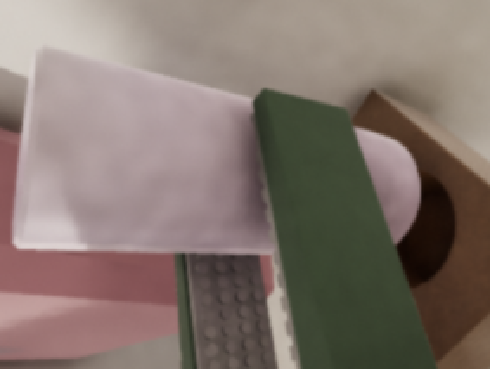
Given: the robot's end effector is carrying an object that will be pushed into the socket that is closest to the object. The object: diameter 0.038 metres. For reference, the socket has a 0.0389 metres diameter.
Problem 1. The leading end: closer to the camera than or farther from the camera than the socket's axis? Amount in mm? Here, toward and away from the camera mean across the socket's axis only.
3 mm farther

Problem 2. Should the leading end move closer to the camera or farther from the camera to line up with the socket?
closer

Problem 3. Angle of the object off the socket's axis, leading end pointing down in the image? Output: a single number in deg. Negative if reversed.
-5

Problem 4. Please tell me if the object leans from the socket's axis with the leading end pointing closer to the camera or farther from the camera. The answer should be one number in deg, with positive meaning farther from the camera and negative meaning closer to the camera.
-1

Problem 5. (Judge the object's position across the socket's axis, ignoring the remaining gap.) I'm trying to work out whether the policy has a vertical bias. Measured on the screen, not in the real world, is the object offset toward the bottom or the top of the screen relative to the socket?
Top

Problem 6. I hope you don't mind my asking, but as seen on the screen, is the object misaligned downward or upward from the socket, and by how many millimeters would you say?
Upward, 8 mm

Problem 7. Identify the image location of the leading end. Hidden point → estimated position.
[377, 195]

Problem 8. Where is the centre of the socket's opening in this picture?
[398, 227]

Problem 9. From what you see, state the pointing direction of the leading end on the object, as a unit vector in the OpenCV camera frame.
[0.83, 0.09, 0.55]

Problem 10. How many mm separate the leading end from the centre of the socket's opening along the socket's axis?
9 mm

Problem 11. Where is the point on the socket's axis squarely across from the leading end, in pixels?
[379, 223]

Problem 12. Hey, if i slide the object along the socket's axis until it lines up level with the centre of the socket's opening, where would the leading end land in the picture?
[396, 200]

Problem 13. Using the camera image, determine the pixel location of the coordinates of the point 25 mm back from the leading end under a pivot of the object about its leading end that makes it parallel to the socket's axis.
[318, 179]
